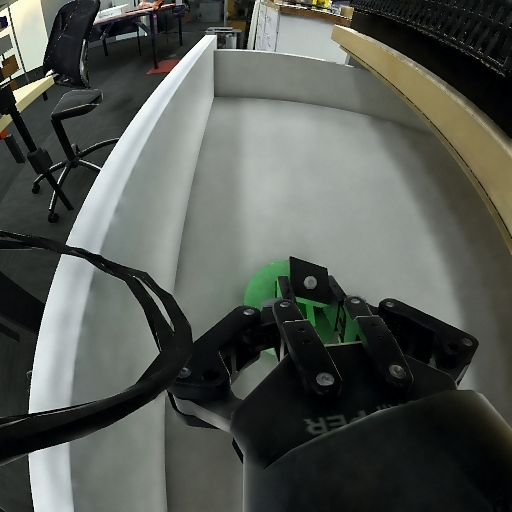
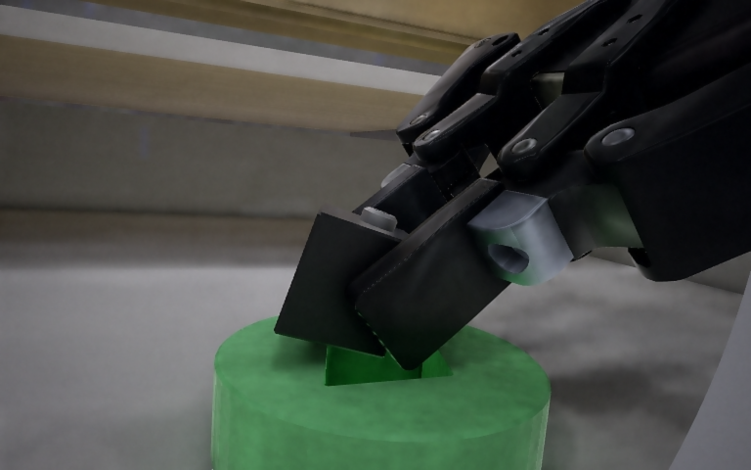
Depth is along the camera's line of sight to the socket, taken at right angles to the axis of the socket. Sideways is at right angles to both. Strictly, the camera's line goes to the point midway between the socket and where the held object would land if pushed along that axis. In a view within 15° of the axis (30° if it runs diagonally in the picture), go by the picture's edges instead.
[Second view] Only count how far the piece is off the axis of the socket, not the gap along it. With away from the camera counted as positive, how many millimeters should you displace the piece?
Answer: -1 mm
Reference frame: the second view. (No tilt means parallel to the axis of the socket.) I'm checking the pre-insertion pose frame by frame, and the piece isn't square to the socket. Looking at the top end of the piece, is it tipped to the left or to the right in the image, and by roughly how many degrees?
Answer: To the right, about 17°
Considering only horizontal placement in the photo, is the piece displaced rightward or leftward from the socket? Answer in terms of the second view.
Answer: It's displaced leftward.
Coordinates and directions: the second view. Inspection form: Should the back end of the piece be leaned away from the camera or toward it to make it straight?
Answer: The back end should be leaned 2° toward the camera.
